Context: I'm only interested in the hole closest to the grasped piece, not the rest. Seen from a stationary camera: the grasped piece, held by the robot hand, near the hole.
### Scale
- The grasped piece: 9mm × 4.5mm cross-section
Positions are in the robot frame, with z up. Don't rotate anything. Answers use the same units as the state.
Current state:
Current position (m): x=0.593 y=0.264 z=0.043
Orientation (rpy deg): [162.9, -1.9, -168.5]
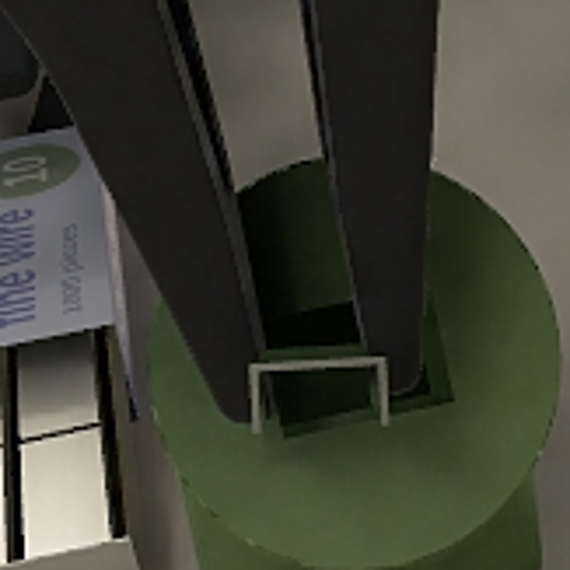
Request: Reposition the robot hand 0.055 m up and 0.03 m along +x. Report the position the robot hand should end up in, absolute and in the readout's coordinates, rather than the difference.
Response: x=0.623 y=0.264 z=0.098
